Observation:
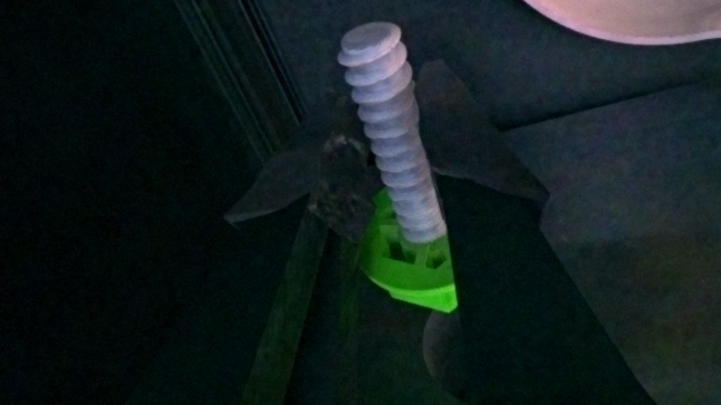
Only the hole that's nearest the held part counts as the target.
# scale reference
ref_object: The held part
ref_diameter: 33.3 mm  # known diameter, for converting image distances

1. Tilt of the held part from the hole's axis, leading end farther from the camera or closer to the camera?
farther

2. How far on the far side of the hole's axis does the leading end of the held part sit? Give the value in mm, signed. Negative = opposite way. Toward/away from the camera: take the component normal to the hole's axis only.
+2

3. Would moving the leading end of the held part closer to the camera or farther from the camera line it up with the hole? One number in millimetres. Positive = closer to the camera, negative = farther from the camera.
+2
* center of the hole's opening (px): [492, 335]
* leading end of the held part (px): [439, 260]
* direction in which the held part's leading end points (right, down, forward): [0.26, 0.81, 0.52]
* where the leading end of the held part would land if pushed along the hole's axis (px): [462, 335]
